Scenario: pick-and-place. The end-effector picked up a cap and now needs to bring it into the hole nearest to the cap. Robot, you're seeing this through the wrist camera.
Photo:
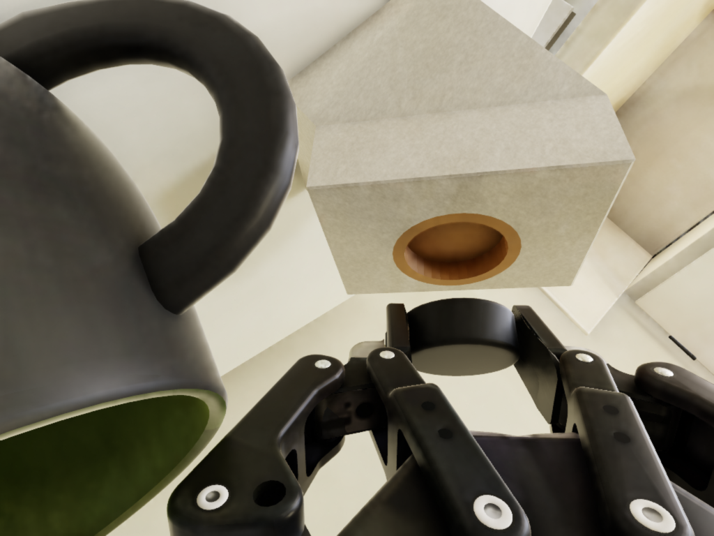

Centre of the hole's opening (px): (455, 253)
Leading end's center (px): (456, 319)
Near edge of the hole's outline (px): (452, 222)
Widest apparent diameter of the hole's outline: 104 px
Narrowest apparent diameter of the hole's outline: 57 px
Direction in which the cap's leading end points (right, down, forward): [0.04, -0.87, 0.49]
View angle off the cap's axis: 68°
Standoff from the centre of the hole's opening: 31.4 mm
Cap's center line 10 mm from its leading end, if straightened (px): (458, 343)
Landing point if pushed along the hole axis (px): (450, 253)

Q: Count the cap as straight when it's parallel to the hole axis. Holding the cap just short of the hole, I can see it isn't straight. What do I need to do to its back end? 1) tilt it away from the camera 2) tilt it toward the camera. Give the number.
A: 2

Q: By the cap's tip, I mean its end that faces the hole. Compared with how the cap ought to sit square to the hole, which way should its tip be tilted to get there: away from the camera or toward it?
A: Away from the camera
